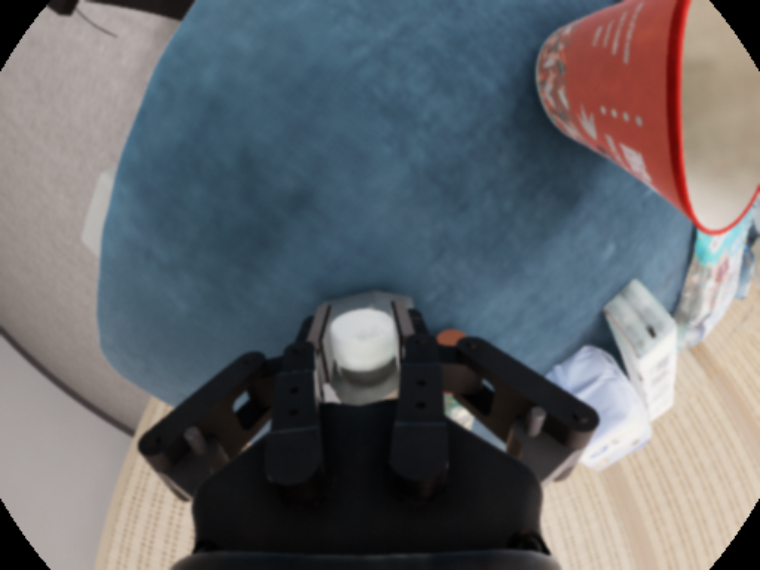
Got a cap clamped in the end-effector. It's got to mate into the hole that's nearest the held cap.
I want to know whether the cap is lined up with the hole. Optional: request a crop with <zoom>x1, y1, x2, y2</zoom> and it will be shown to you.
<zoom>290, 250, 440, 400</zoom>
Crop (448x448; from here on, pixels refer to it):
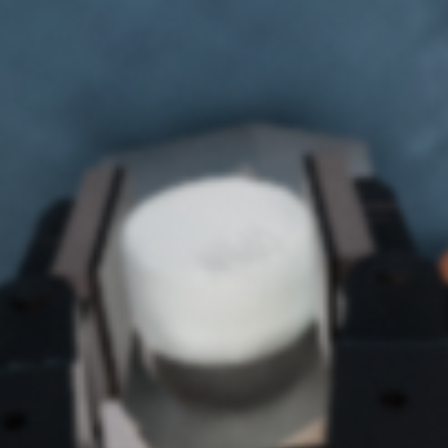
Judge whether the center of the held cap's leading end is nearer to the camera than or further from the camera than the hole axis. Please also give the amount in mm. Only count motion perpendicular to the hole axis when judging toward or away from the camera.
further, 0.2 mm
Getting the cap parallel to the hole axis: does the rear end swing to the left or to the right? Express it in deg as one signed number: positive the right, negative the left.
-8
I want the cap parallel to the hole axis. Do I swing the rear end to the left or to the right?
left
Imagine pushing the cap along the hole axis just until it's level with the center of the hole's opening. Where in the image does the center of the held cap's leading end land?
[231, 327]
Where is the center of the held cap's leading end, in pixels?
[225, 306]
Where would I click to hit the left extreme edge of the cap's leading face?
[133, 321]
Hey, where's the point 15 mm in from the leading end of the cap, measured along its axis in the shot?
[215, 229]
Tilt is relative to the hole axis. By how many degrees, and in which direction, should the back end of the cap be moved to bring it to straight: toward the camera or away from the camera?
23°, toward the camera
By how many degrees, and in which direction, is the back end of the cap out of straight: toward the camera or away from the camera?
23°, away from the camera
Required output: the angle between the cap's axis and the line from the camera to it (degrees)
54°
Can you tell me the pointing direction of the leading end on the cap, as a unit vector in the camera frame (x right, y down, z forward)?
[0.07, 0.91, 0.40]
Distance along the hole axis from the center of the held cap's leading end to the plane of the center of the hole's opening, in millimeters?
7.4 mm
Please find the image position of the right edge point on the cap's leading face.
[314, 289]
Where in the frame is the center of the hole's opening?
[230, 328]
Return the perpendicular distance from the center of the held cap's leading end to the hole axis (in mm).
0.3 mm
